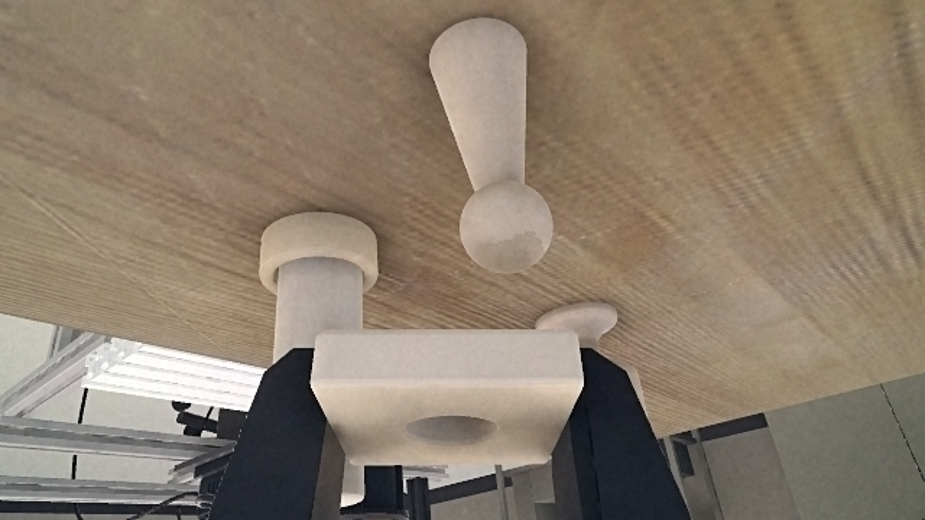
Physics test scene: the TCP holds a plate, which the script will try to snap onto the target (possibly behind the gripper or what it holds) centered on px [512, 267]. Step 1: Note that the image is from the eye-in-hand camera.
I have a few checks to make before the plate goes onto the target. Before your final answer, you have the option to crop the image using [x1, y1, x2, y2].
[270, 140, 650, 520]
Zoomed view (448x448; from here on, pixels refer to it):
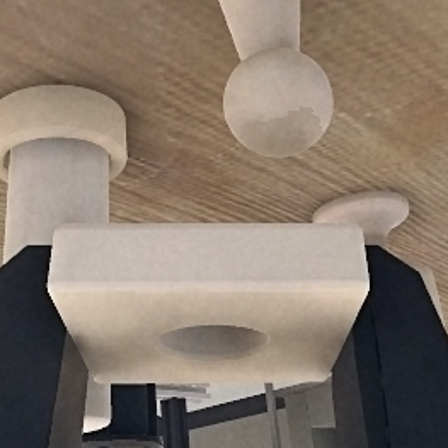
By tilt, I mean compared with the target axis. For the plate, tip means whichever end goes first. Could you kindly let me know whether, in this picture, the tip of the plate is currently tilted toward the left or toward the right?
The tip is tilted toward the right.
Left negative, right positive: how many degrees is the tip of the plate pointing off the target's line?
5°
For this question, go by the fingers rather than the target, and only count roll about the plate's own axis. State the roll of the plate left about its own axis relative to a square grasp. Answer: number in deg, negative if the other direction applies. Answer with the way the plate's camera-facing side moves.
1
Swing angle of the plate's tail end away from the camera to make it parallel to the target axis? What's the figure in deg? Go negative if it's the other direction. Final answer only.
5
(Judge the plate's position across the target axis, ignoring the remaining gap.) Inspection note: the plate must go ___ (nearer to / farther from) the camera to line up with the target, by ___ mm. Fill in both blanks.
Nearer to, 3 mm
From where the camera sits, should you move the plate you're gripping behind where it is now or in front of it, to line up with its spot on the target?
In front
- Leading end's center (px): [210, 283]
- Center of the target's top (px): [285, 149]
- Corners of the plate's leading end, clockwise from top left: [52, 220], [364, 217], [323, 328], [98, 330]
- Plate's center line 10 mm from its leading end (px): [210, 343]
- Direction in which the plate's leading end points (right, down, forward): [-0.02, -0.83, 0.55]
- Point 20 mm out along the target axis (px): [303, 257]
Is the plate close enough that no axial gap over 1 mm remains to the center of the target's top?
No
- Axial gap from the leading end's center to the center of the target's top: 22 mm
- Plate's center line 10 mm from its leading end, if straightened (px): [216, 344]
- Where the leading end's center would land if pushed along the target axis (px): [199, 167]
